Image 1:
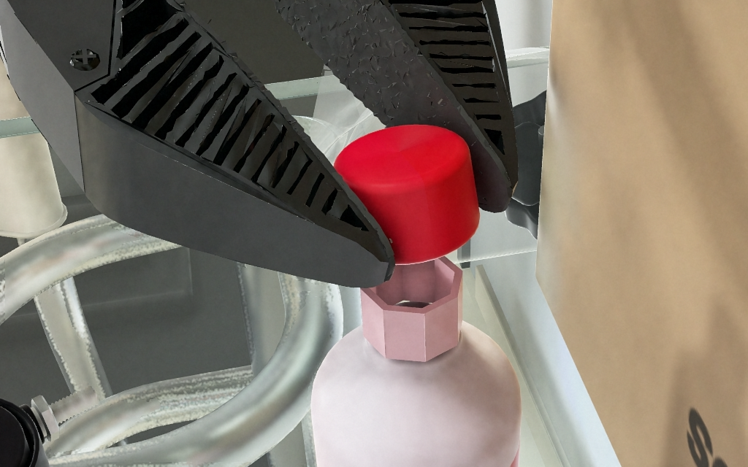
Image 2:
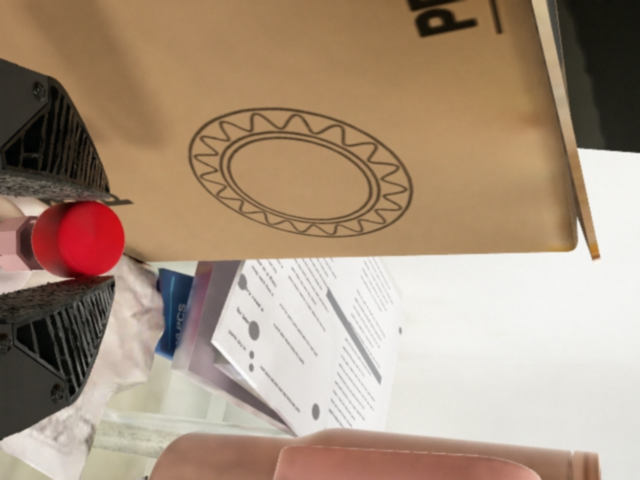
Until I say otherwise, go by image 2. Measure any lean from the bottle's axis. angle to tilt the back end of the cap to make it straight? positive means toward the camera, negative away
-10°
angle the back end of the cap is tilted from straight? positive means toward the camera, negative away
+10°
